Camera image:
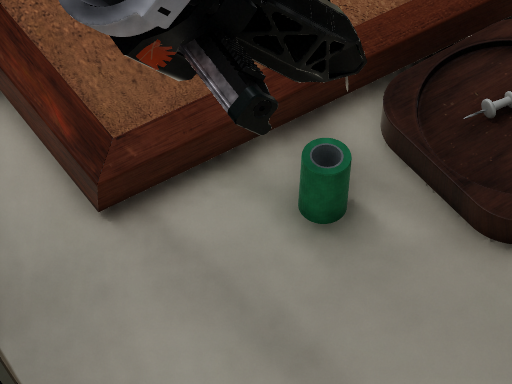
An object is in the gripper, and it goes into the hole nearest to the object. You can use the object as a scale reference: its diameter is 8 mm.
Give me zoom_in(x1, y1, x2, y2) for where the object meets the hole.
zoom_in(280, 60, 420, 200)
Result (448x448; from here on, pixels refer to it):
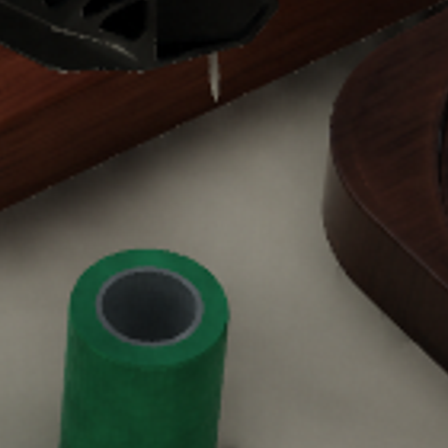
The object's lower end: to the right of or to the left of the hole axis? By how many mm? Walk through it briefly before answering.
Lower end at [216, 100], hole at [149, 306]
Gap along the axis ≈ 29.2 mm
Pushed straight in, it lands at [199, 275]
Its miss has a component of 47.6 px to the right
Scale that way ≈ 8.6 px/mm
Offset = 47.6 / 8.6 = 5.5 mm
=> Right, 5.5 mm
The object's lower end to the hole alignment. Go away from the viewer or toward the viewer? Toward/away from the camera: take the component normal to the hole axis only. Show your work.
Lower end at [216, 100], hole at [149, 306]
Gap along the axis ≈ 29.2 mm
Pushed straight in, it lands at [199, 275]
Its miss has a component of 35.6 px away from the viewer
Scale that way ≈ 6.34 px/mm
Offset = 35.6 / 6.34 = 5.6 mm
=> Toward
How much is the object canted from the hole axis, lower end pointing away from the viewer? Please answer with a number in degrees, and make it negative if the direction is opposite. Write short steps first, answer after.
If it were straight, the object would be seen about 44° from end-on
It's seen about 45° from end-on
Its back end leans 45 - 44 = 1° away from the viewer, so its lower end points toward the viewer
=> -1
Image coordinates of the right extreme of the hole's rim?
[197, 310]
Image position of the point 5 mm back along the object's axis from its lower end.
[214, 69]
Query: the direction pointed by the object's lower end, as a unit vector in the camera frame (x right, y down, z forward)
[0.08, 0.67, 0.73]
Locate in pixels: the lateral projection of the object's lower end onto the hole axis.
[164, 132]
